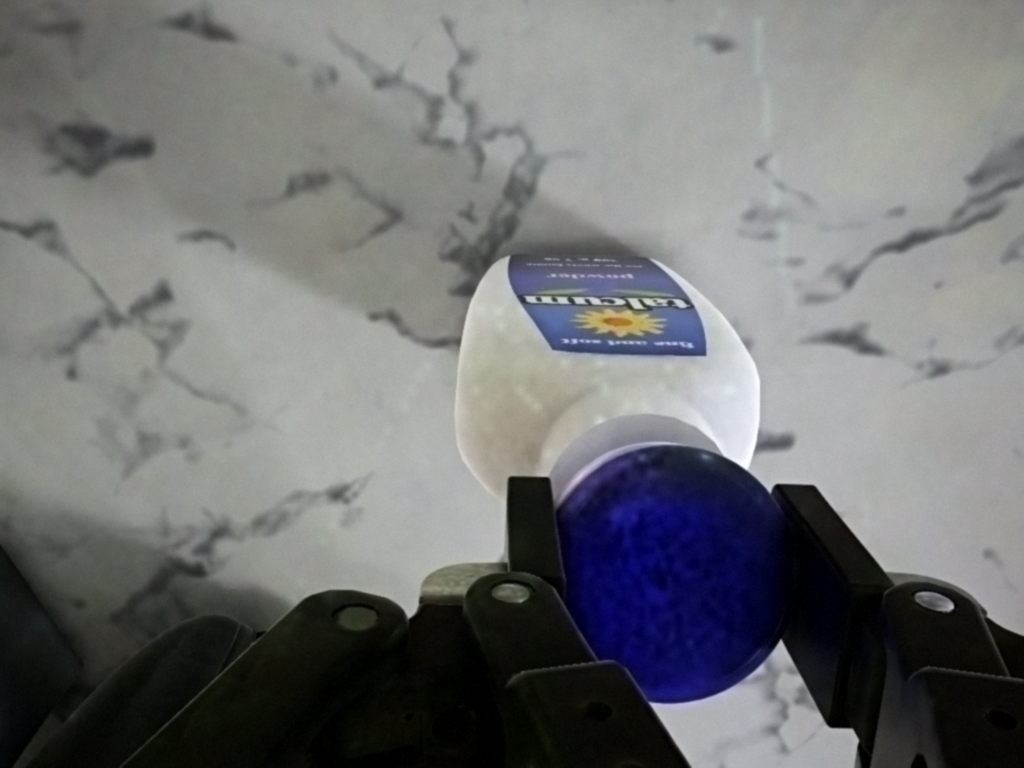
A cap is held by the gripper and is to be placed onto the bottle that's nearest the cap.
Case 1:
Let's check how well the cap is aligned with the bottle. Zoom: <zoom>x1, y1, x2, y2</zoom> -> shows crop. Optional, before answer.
<zoom>360, 290, 800, 730</zoom>
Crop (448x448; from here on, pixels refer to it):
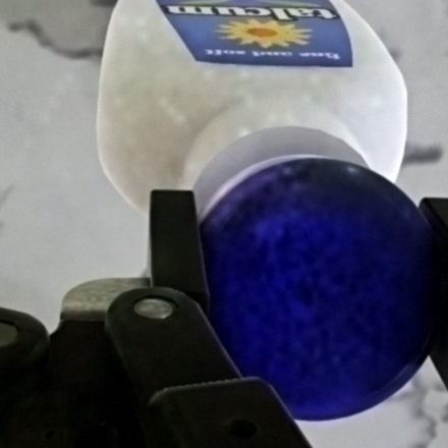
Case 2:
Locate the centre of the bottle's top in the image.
[284, 218]
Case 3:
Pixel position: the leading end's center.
[300, 275]
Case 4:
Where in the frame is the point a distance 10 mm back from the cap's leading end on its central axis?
[312, 285]
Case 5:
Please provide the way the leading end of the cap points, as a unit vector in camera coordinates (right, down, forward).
[-0.04, 0.02, 1.00]
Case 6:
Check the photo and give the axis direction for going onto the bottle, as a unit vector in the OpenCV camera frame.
[-0.03, -0.31, 0.95]
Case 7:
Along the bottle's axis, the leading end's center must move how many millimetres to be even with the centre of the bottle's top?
20.6 mm
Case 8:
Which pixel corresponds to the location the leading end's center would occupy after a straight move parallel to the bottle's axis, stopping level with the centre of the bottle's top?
[282, 221]
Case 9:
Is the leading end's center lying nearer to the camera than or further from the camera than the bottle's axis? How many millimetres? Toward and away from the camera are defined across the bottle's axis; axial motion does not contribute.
0.5 mm further
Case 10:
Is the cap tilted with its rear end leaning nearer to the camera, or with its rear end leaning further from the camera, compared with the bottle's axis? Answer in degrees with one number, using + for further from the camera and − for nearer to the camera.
-18
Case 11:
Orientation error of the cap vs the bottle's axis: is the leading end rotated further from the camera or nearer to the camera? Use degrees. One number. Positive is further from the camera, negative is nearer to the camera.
18
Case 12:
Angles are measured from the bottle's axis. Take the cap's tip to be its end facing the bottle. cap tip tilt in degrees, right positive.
-7
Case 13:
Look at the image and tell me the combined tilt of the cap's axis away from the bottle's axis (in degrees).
19
